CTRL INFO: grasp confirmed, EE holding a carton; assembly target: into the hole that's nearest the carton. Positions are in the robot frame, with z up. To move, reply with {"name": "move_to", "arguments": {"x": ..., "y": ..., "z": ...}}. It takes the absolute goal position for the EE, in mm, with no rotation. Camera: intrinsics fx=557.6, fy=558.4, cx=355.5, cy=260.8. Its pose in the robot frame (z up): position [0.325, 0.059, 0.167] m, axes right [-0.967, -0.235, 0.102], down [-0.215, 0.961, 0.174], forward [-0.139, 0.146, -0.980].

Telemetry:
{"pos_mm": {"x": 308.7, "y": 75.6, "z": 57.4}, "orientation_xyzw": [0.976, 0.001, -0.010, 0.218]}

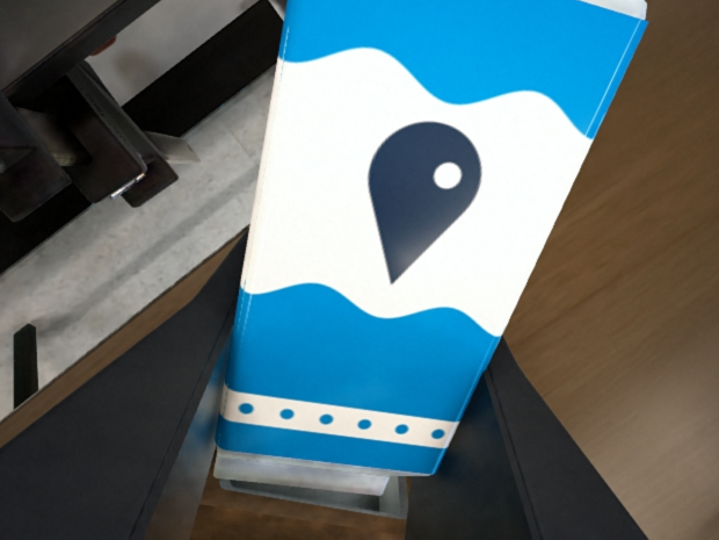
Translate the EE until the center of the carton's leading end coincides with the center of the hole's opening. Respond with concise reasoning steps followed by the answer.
Now at {"x": 308.7, "y": 75.6, "z": 57.4}
Move by {"x": -4.4, "y": -0.7, "z": -6.6}
x: 308.7 - 4.4 = 304.3
y: 75.6 - 0.7 = 74.9
z: 57.4 - 6.6 = 50.8
Answer: {"name": "move_to", "arguments": {"x": 304.3, "y": 74.9, "z": 50.8}}
